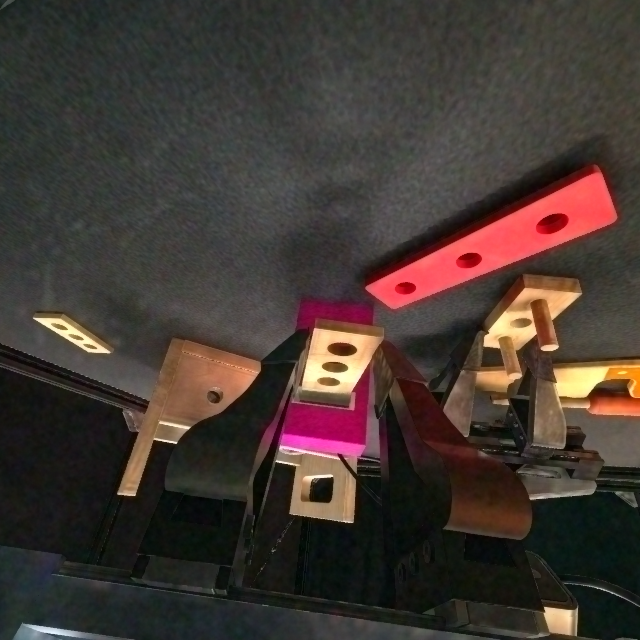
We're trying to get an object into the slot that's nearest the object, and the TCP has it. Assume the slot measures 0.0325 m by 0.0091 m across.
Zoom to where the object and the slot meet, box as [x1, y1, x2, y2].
[250, 320, 370, 440]
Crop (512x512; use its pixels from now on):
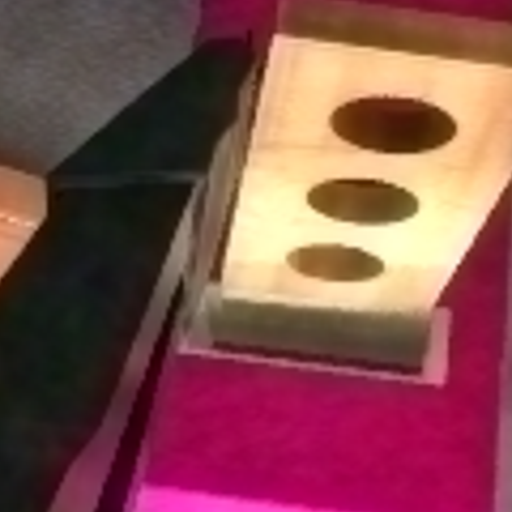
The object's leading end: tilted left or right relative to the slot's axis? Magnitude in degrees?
left, 8°
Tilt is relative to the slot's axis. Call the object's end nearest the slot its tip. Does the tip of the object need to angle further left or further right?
Further right
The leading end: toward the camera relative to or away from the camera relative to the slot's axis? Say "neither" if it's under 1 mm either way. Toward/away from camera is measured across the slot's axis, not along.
away
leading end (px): (325, 284)
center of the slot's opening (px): (309, 329)
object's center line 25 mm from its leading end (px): (353, 213)
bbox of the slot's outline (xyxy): [186, 283, 432, 378]
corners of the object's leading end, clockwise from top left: (224, 253), (428, 280), (426, 316), (219, 288)
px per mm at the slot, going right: 7.4
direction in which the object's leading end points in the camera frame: [-0.12, 0.52, 0.85]
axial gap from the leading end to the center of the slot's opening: 1.9 mm
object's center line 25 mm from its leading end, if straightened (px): (323, 214)
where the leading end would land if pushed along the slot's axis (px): (325, 289)
